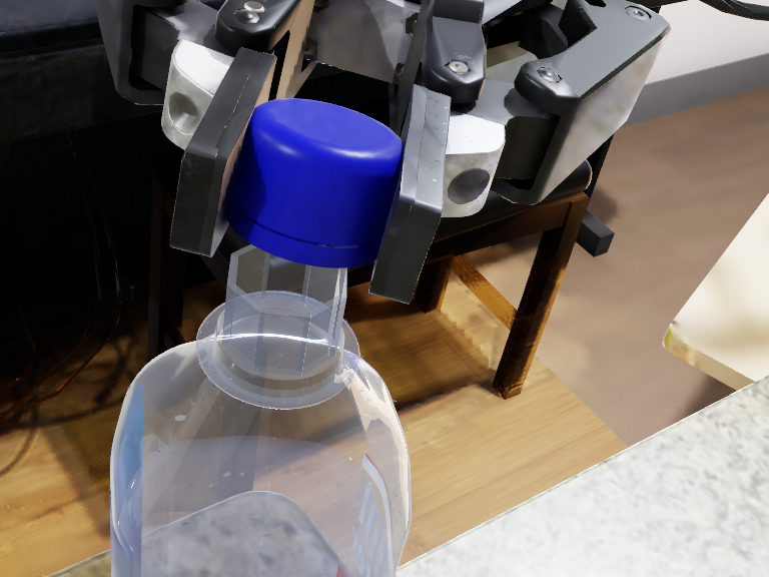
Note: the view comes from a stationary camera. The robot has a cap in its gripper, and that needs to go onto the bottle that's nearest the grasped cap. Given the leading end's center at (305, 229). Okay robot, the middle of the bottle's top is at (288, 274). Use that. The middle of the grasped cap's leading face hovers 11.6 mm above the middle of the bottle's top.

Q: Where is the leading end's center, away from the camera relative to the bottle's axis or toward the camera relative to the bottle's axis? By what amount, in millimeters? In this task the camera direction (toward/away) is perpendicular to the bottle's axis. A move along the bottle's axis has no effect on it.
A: Toward, 1 mm
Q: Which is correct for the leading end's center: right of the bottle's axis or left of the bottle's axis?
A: Right
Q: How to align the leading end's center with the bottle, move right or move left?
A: Left
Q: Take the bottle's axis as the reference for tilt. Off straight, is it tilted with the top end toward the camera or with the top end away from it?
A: Top away
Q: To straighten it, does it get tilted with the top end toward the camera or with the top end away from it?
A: Top toward
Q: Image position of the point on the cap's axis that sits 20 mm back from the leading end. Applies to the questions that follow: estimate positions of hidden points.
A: (331, 126)
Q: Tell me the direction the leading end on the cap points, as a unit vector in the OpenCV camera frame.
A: [-0.26, 0.86, 0.43]
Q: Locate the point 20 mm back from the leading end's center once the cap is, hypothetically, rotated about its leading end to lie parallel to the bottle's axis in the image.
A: (318, 136)
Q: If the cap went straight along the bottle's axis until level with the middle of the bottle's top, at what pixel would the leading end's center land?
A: (298, 278)
